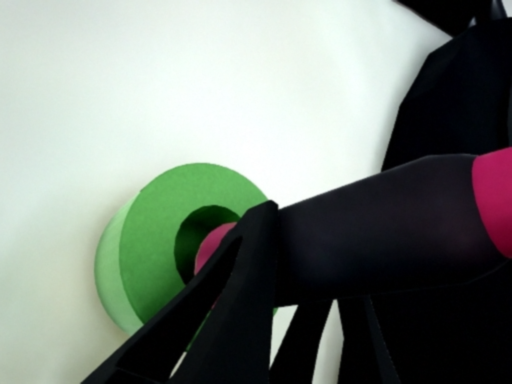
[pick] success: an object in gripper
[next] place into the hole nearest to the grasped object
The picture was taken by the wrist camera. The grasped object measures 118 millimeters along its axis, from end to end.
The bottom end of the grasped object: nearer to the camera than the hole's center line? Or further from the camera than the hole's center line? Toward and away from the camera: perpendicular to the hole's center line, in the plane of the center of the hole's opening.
further
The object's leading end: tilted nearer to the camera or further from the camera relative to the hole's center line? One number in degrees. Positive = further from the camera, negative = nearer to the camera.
0
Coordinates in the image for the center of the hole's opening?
(217, 251)
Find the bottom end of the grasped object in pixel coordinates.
(234, 269)
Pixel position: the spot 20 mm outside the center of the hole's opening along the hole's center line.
(242, 244)
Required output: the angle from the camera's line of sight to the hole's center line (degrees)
30°
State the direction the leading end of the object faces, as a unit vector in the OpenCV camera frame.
[-0.58, 0.27, 0.77]
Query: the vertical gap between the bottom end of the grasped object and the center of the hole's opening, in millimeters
3.6 mm
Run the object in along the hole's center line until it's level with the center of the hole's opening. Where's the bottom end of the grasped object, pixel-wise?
(230, 270)
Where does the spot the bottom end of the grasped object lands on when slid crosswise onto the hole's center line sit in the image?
(221, 249)
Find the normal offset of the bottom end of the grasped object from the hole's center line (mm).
10.4 mm
